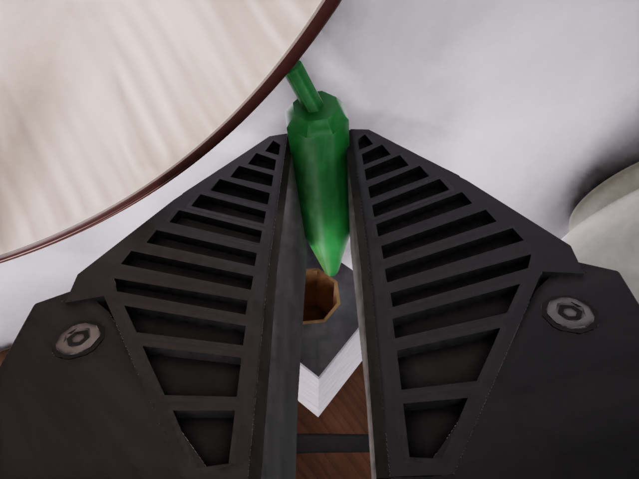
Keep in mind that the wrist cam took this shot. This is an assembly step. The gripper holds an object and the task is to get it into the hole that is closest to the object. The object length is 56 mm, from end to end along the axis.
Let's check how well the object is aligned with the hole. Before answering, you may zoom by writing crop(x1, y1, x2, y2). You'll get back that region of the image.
crop(200, 130, 420, 350)
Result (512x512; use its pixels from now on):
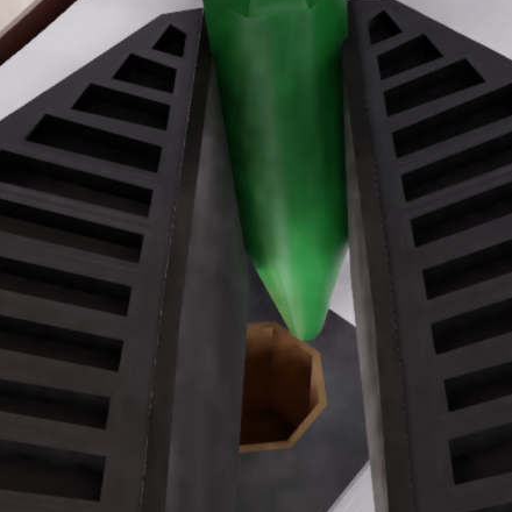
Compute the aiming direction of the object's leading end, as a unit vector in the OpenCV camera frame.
[0.07, 0.60, 0.80]
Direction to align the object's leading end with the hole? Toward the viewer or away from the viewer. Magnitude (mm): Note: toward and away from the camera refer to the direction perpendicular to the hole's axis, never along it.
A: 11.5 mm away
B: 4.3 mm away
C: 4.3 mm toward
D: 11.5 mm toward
C
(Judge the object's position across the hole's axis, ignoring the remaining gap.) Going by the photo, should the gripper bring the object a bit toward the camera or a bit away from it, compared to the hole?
A bit toward the camera, 4.3 mm.
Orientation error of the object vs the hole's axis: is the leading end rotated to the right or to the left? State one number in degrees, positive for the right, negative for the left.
+4.5
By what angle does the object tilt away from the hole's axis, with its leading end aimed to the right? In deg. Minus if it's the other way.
+4.5
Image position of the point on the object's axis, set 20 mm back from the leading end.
[293, 202]
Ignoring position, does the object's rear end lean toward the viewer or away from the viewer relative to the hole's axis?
away
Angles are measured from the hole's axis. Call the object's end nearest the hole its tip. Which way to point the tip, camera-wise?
Away from the camera.
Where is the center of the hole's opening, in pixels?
[254, 385]
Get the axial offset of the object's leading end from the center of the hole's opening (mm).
3.9 mm
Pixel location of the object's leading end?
[306, 329]
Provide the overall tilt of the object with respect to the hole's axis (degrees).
7.5 degrees
